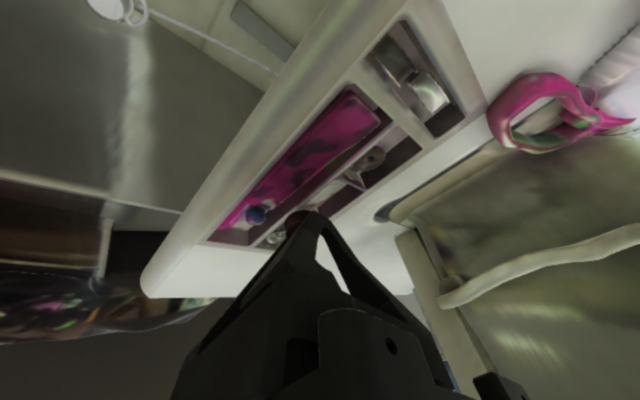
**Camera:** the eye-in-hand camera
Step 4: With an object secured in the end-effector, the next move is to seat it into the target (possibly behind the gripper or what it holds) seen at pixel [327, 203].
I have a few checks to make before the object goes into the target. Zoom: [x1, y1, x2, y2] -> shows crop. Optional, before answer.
[170, 80, 420, 330]
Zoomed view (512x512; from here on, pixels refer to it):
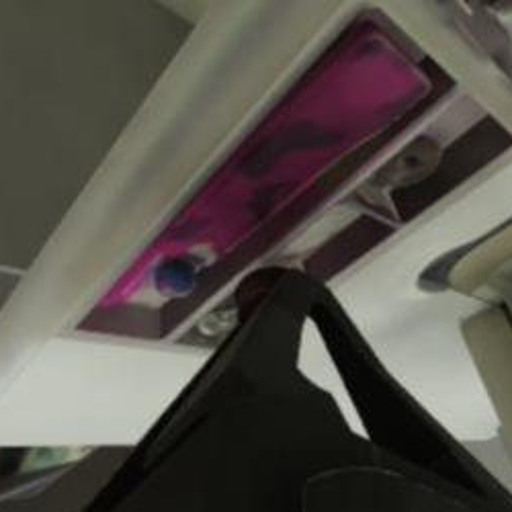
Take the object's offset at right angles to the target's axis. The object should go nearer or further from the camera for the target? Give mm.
Further, 11.0 mm.
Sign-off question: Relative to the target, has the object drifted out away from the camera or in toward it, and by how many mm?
In toward the camera, 11.0 mm
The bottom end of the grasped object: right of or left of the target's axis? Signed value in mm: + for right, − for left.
-19.6
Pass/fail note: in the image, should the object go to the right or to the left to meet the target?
To the right
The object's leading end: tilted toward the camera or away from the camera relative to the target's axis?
away
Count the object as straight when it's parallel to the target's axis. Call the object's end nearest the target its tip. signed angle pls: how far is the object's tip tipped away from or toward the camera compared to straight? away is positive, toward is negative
+12°
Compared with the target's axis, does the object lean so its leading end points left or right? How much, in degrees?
left, 2°
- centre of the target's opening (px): (323,253)
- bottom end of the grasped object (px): (268,291)
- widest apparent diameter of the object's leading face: 69 px
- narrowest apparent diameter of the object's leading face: 46 px
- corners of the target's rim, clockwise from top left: (249,277), (339,201), (398,229), (310,294)
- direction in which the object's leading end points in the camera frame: [-0.21, -0.66, 0.72]
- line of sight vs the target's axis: 57°
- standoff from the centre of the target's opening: 15.5 mm
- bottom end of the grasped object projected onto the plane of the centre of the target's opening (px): (260,249)
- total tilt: 12°
